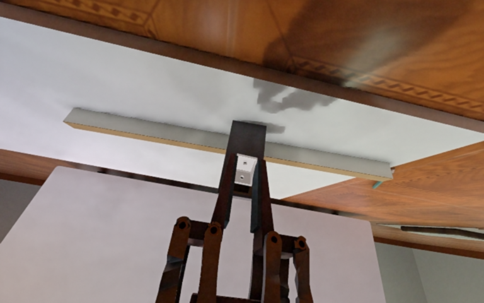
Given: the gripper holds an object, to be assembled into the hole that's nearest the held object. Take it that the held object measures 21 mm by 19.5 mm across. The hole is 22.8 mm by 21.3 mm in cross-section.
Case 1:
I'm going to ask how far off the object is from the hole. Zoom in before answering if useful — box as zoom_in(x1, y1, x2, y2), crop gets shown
zoom_in(200, 130, 300, 230)
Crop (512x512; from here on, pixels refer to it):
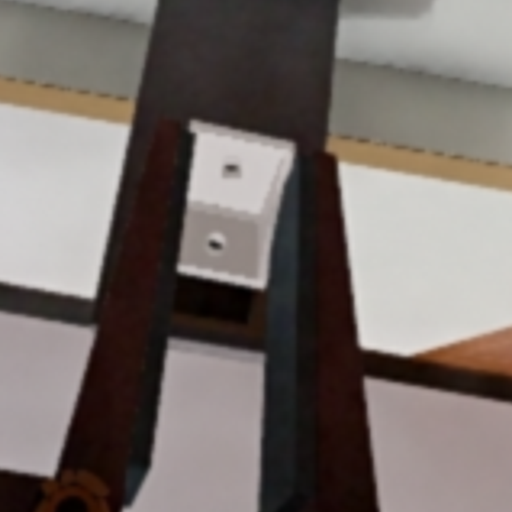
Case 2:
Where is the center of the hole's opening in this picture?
x=212, y=272
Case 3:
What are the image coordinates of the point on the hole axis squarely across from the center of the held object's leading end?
x=223, y=242
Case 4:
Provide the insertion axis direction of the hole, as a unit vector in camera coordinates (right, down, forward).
[-0.08, 0.41, 0.91]
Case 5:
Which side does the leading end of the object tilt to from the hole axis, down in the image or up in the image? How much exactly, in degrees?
24.1 degrees down
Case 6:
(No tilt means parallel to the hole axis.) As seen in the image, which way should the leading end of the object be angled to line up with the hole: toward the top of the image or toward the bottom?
top
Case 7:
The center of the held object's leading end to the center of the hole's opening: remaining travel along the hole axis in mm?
Hard to tell from nearly end-on: probably 15 to 34 mm. A look from the side would settle it.
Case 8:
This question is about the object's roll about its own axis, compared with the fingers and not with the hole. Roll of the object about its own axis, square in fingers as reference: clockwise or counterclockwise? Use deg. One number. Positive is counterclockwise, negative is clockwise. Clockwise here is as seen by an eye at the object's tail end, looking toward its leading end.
-0.3
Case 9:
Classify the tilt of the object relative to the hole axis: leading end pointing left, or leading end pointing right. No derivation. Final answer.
Left
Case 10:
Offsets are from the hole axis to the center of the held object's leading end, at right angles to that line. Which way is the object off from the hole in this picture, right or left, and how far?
Left, 2 mm
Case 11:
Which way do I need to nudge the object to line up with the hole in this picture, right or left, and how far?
Right, 2 mm
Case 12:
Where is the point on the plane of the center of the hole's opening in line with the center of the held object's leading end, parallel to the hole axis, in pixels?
x=204, y=270
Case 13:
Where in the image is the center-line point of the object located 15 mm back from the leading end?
x=232, y=191
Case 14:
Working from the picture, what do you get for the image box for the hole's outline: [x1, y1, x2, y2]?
[158, 222, 264, 325]
